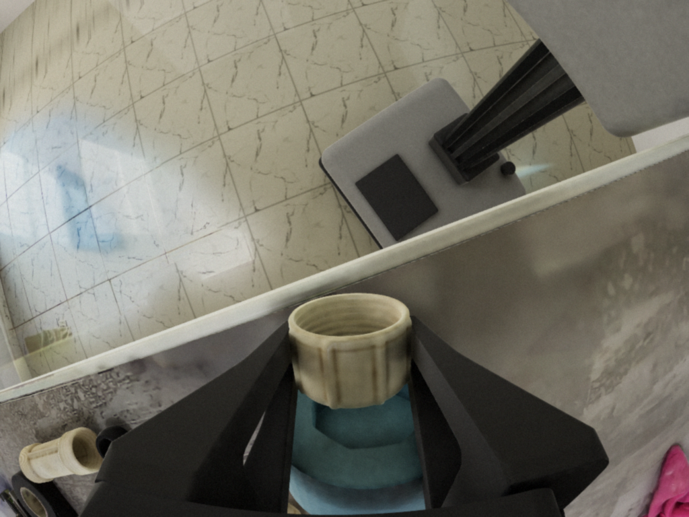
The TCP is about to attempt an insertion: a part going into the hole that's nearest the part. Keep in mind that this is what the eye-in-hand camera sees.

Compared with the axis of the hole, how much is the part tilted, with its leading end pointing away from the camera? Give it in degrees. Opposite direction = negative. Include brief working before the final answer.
Leading end at [353, 379]
20 mm back along its center line: [349, 326]
If it were straight, that would be at [349, 330]
The difference has a component of 3.9 px farther from the camera
At about 1.64 px/mm, that's 3.9 / 1.64 = 2.4 mm
Its back end leans asin(2.4 / 20) = 7° that way, so its leading end points closer to the camera
=> -7
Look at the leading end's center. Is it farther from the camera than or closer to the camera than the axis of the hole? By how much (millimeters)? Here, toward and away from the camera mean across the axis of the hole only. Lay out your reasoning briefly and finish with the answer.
Leading end at [353, 379], hole at [368, 404]
Gap along the axis ≈ 13.3 mm
Pushed straight in, it lands at [355, 407]
Its miss has a component of 1.4 px closer to the camera
Scale that way ≈ 1.87 px/mm
Offset = 1.4 / 1.87 = 0.7 mm
=> Closer, 0.7 mm
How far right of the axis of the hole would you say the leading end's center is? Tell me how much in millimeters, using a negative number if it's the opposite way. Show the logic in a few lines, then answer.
Leading end at [353, 379], hole at [368, 404]
Gap along the axis ≈ 13.3 mm
Pushed straight in, it lands at [355, 407]
Its miss has a component of 13.0 px left
Scale that way ≈ 2.77 px/mm
Offset = 13.0 / 2.77 = 4.7 mm
=> -4.7
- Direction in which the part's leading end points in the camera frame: [0.07, 0.97, 0.22]
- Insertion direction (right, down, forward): [0.07, 0.94, 0.34]
